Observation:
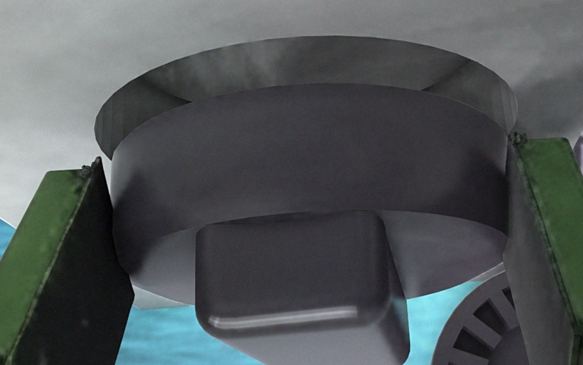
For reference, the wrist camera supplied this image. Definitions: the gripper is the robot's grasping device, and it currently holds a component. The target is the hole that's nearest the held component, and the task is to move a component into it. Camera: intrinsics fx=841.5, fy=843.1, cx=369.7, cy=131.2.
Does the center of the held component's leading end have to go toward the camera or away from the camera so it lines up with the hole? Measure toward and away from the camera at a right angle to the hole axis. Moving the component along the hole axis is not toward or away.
toward
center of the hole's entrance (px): [310, 137]
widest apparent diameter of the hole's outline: 423 px
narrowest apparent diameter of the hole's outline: 165 px
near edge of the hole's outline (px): [304, 36]
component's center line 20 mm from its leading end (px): [319, 289]
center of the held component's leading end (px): [314, 165]
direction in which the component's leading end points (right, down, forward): [-0.07, -0.92, 0.37]
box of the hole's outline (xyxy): [95, 35, 517, 202]

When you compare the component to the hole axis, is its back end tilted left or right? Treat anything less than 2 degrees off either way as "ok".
ok
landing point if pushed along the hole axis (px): [313, 154]

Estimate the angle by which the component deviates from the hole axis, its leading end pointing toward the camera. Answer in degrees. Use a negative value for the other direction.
+1
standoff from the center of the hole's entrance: 1.9 mm
